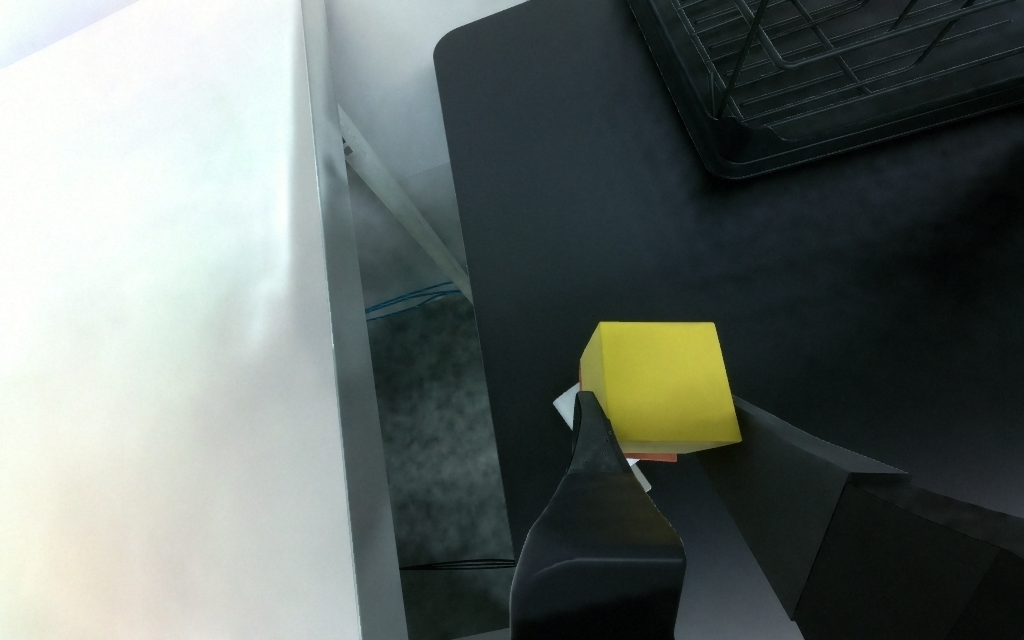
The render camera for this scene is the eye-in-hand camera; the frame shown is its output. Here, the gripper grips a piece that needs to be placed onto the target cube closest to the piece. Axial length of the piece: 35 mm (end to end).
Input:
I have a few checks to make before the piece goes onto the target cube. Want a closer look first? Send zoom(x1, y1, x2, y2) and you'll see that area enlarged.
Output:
zoom(560, 320, 740, 500)
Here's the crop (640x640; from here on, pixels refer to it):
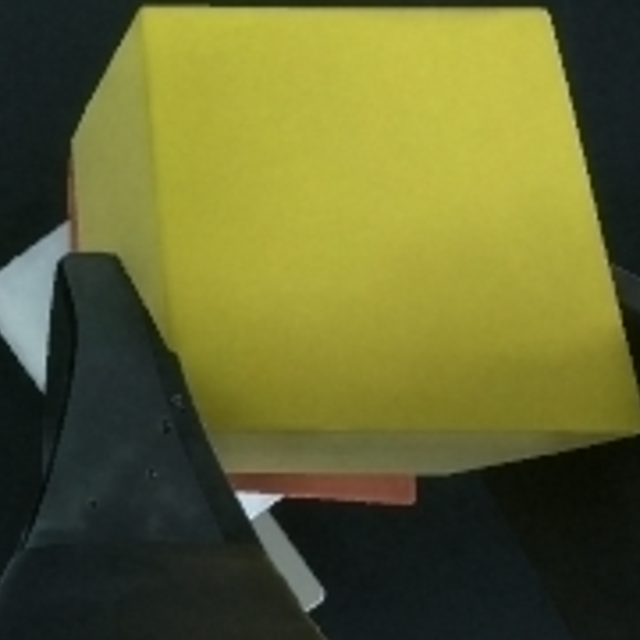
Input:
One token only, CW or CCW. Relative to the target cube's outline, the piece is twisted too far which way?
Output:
CCW
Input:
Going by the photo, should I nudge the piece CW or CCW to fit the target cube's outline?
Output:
Nudge it 4° CW.
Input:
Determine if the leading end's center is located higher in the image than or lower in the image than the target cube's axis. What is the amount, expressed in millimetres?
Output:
Higher, 1.8 mm
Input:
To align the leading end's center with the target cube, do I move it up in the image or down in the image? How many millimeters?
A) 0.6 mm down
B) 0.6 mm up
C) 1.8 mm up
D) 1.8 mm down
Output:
D
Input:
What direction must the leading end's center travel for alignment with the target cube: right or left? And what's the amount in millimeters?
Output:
Left, 1.3 mm
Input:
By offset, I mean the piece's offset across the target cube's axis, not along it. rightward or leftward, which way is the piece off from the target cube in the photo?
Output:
rightward
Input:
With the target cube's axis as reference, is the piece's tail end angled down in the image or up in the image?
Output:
Up
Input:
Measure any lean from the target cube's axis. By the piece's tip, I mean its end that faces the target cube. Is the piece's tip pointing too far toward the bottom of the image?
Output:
Yes
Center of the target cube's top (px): (233,318)
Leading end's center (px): (249,296)
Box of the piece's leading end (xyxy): [70, 136, 450, 475]
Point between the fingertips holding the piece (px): (297,344)
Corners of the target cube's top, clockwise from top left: (68,151), (397,157), (421,507), (66,481)
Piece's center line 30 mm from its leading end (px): (352,218)
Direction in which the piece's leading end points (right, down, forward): [0.02, 0.42, 0.91]
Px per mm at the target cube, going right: 9.8
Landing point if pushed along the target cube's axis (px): (244,301)
